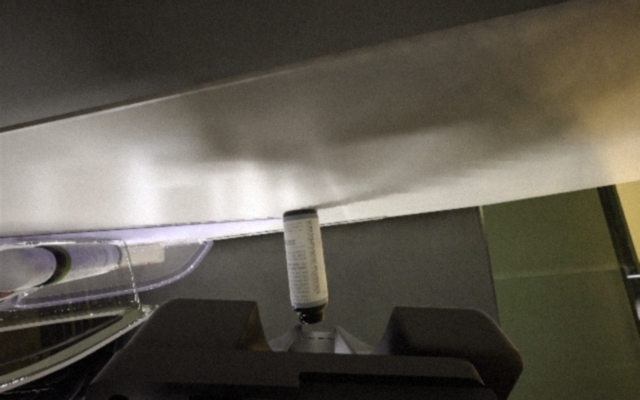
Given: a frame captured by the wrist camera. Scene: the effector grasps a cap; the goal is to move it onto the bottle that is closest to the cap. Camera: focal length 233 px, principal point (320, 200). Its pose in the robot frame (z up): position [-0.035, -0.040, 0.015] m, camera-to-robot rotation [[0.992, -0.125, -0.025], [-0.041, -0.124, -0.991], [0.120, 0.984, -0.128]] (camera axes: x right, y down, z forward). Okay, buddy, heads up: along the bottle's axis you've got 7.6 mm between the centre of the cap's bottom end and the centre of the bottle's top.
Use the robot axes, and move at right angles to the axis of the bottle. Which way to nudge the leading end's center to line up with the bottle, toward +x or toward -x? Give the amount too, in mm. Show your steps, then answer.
Move to the right ≈ -3.0 mm, along [0.99, -0.11, 0.00]
Move further from the camera ≈ 2.1 mm, along [-0.11, -0.99, 0.00]
x: -3.0 × 0.99 + 2.1 × -0.11 = -3.2 mm
Answer: 3.2 mm -x

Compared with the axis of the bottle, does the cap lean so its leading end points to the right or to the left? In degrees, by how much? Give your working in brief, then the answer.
Leading end at (318, 332)
10 mm back along its center line: (317, 351)
If it were straight, that would be at (320, 349)
The difference has a component of 2.8 px to the left
At about 1.64 px/mm, that's 2.8 / 1.64 = 1.7 mm
Its rear end leans asin(1.7 / 10) = 10° that way, so its leading end points to the right
Answer: 10 degrees right

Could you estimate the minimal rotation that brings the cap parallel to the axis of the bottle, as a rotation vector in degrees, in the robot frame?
[24, 8, 0]

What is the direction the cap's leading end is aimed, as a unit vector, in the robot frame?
[0.13, -0.40, -0.91]

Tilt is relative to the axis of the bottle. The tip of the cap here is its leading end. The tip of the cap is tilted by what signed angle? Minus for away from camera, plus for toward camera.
-23°

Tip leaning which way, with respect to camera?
Away from the camera.

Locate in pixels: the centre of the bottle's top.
(311, 319)

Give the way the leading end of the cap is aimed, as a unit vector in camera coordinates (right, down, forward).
[0.04, -0.86, 0.51]

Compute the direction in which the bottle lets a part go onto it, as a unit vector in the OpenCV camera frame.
[-0.12, -0.98, 0.13]

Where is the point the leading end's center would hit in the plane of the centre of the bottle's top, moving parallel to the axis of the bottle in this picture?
(316, 319)
